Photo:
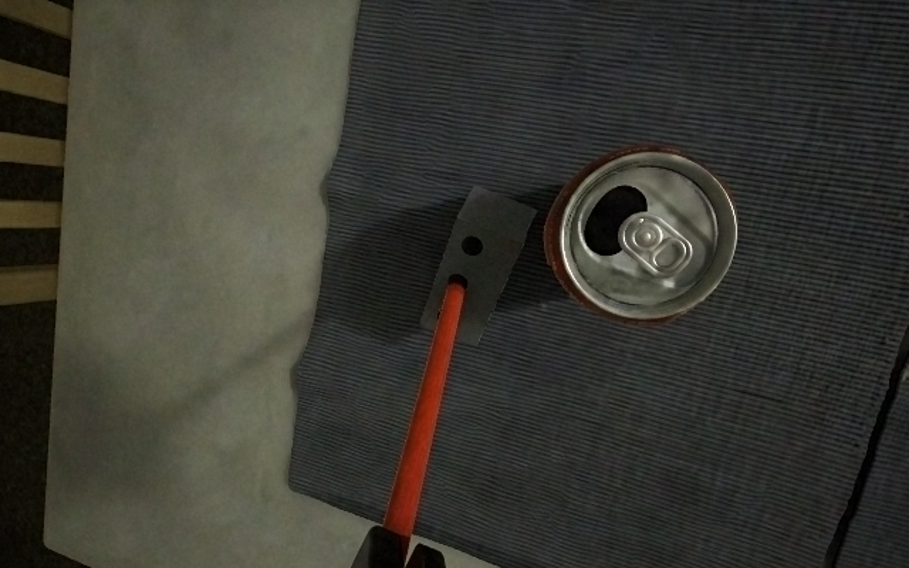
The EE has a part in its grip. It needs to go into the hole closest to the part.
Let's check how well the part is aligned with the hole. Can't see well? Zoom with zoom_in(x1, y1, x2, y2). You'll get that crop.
zoom_in(360, 200, 510, 350)
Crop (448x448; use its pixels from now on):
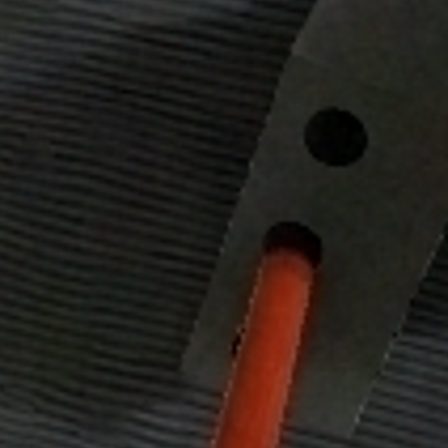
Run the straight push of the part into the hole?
No. Tilt the part's rear end 5 degrees to the left, pivoting on its leading end. Shift the part 2.8 mm away from the viewer. Then slide it straight in.
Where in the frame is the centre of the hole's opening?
(292, 248)
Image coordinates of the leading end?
(287, 267)
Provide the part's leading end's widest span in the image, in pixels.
53
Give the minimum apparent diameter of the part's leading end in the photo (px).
43
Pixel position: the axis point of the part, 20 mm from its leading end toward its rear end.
(267, 350)
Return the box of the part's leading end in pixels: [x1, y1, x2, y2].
[261, 246, 313, 289]
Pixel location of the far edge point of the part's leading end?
(279, 287)
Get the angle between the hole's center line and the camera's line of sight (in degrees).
35
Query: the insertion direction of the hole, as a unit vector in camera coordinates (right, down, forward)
[0.22, -0.53, 0.82]
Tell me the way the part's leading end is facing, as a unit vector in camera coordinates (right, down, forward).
[0.14, -0.57, 0.81]
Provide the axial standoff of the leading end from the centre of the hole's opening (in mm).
9.6
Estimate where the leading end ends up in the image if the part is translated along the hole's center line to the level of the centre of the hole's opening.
(300, 235)
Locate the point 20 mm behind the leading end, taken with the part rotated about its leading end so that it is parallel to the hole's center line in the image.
(256, 344)
